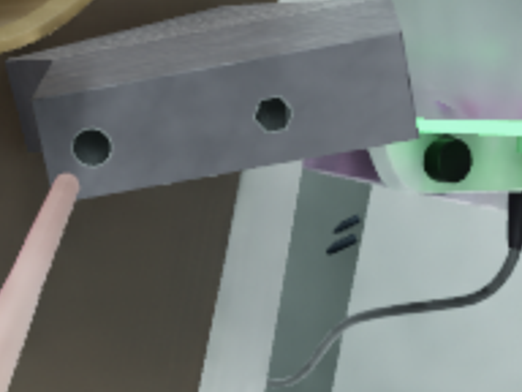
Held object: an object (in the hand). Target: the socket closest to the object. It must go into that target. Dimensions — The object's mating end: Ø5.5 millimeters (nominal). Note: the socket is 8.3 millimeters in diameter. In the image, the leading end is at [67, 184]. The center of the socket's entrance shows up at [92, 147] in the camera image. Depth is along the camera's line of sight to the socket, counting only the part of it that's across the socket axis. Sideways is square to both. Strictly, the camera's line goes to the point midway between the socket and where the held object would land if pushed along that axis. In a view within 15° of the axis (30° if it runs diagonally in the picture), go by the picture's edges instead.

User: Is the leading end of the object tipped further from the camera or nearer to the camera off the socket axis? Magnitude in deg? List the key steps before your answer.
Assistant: If it were straight, the object would be seen about 17° from end-on
It's seen about 16° from end-on
Its back end leans 17 - 16 = 1° nearer to the camera, so its leading end points further from the camera
Final answer: further, 1 degree
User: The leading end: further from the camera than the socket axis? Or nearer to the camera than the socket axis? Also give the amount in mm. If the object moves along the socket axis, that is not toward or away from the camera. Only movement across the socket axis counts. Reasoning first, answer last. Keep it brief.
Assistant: Leading end at [67, 184], socket at [92, 147]
Gap along the axis ≈ 42.3 mm
Pushed straight in, it lands at [88, 133]
Its miss has a component of 11.8 px nearer to the camera
Scale that way ≈ 4.38 px/mm
Offset = 11.8 / 4.38 = 2.7 mm
Final answer: nearer, 2.7 mm
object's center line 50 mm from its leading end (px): [36, 256]
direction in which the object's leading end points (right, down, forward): [0.07, -0.27, 0.96]
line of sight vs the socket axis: 15 degrees
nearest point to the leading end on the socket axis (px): [71, 200]
